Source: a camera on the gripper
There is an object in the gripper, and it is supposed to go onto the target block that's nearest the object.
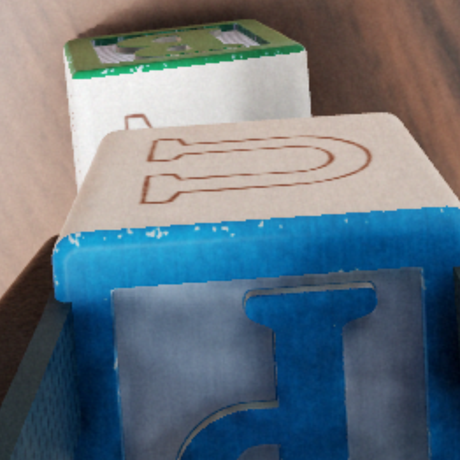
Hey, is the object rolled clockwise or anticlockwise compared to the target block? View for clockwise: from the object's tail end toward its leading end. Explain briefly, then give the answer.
Across its leading end, its midline runs from (108, 275) to (407, 254)
Matched to the target block, that would run from (109, 279) to (407, 250)
So it's rolled about 2° clockwise
=> clockwise

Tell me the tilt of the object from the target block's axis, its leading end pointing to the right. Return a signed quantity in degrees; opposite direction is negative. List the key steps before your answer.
Leading end at (259, 265)
30 mm back along its center line: (275, 424)
If it were straight, that would be at (352, 410)
The difference has a component of 75.0 px to the left
At about 13.3 px/mm, that's 75.0 / 13.3 = 5.6 mm
Its tail end leans asin(5.6 / 30) = 11° that way, so its leading end points to the right
=> 11

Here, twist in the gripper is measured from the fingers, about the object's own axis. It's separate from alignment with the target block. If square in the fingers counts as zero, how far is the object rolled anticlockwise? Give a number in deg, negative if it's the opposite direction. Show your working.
Across its leading end, its midline runs from (108, 275) to (407, 254)
Square in the fingers, that would run from (109, 278) to (407, 251)
So it's rolled about 1° clockwise
=> -1

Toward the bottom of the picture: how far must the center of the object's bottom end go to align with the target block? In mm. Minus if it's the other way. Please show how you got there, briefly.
Leading end at (259, 265), target block at (204, 175)
Gap along the axis ≈ 27.6 mm
Pushed straight on, it lands at (210, 188)
Its miss has a component of 13.5 px toward the bottom of the picture
Scale that way ≈ 7.67 px/mm
Offset = 13.5 / 7.67 = 1.8 mm
=> -1.8

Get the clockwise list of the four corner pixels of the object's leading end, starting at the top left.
(98, 128), (401, 108), (413, 396), (119, 418)

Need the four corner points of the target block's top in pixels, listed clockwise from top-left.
(72, 72), (307, 43), (326, 271), (97, 312)

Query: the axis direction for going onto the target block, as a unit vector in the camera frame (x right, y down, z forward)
[-0.23, -0.07, 0.97]

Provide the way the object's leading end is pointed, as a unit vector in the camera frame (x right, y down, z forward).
[-0.05, -0.10, 0.99]
